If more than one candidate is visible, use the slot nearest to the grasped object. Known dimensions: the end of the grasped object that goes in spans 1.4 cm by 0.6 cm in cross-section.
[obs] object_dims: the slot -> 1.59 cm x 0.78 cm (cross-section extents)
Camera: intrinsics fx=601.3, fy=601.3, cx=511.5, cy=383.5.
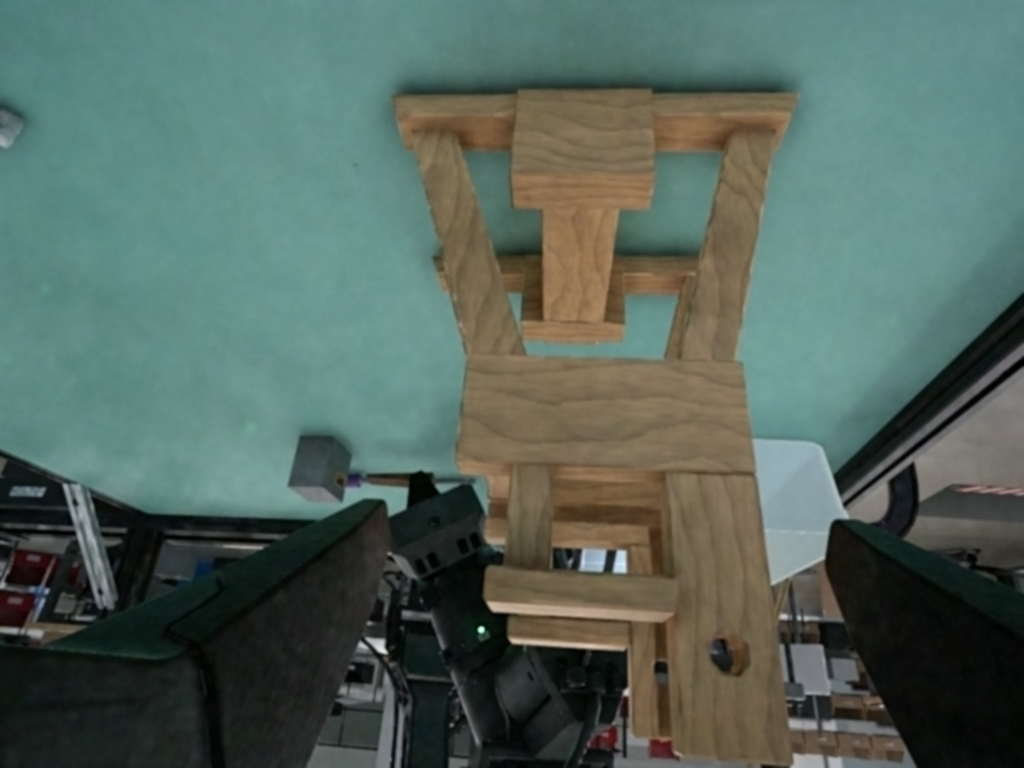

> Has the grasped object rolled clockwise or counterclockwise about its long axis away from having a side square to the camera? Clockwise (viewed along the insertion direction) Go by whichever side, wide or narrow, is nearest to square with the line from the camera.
Clockwise
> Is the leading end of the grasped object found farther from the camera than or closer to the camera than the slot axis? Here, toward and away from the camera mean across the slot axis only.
Farther
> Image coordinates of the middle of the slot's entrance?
(340, 480)
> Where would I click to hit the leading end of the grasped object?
(368, 479)
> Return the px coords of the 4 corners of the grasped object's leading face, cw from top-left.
(366, 473), (371, 481), (370, 485), (365, 477)
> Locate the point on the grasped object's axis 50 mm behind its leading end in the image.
(429, 480)
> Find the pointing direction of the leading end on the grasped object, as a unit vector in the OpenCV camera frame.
[-0.99, -0.01, 0.12]
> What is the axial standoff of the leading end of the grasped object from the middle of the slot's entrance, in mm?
22.0 mm
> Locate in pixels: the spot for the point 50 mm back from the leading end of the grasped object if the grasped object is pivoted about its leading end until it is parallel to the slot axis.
(428, 480)
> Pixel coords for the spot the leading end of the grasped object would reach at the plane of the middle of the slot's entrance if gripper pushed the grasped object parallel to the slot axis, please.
(342, 478)
